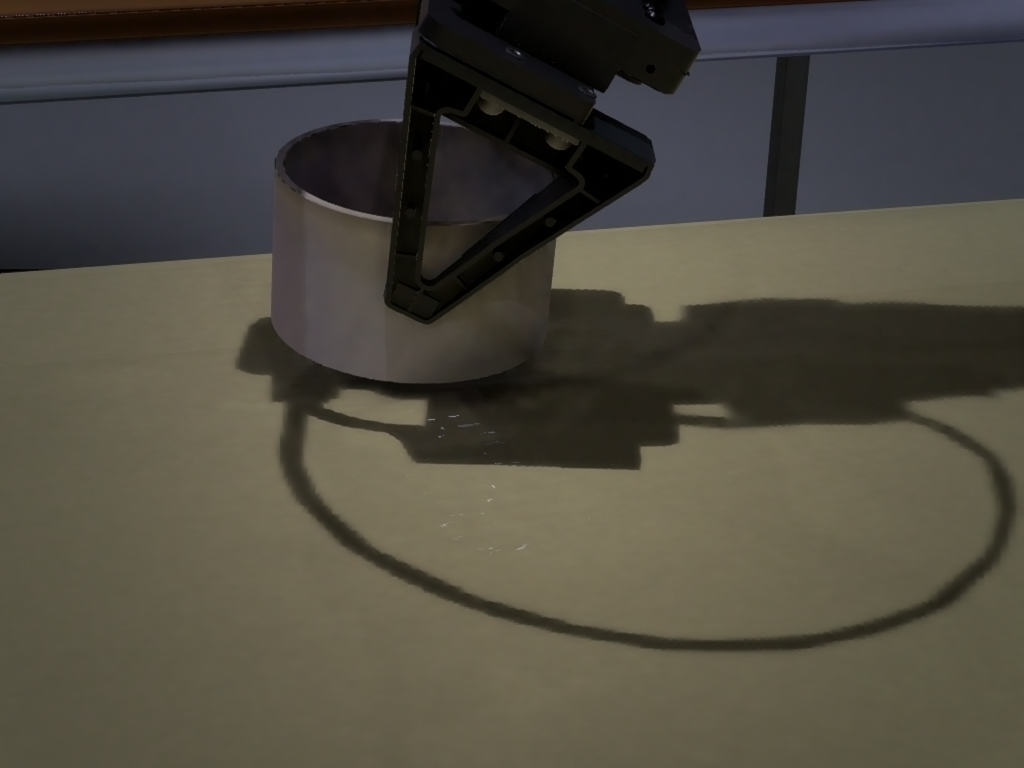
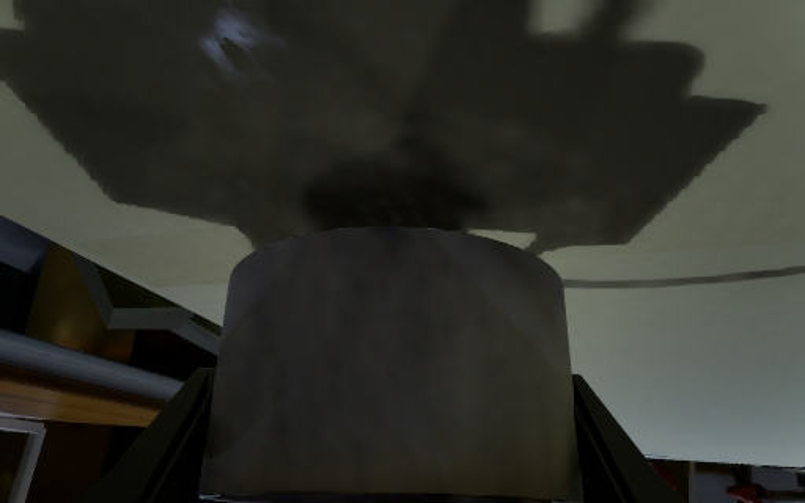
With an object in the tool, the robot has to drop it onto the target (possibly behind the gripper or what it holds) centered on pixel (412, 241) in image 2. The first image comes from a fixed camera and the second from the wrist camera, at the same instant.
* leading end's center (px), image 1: (409,319)
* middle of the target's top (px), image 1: (389,378)
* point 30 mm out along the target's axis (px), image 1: (389,285)
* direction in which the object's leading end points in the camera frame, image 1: [-0.08, 0.88, 0.46]
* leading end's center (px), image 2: (396,298)
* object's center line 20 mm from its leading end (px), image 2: (394,377)
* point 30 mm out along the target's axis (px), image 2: (404,349)
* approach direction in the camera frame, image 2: [0.08, -0.93, 0.36]
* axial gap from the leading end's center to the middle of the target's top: 18.3 mm
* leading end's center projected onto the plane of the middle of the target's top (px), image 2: (402,231)
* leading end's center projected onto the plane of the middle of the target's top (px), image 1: (409,375)
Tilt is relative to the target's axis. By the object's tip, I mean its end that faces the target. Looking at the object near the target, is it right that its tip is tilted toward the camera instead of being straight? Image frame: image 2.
No
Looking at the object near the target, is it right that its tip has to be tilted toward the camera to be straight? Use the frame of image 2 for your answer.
Yes
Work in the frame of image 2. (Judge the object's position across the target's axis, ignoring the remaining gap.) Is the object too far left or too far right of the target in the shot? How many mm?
Left, 3.1 mm
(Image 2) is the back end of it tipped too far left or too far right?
right
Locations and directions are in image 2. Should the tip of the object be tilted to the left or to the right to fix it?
The tip should be tilted to the right.
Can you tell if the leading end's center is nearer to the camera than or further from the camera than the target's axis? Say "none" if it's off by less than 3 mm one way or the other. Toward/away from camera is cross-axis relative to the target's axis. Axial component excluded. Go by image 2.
nearer
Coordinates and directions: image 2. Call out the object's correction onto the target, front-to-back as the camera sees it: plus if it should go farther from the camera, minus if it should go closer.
+6.0 mm
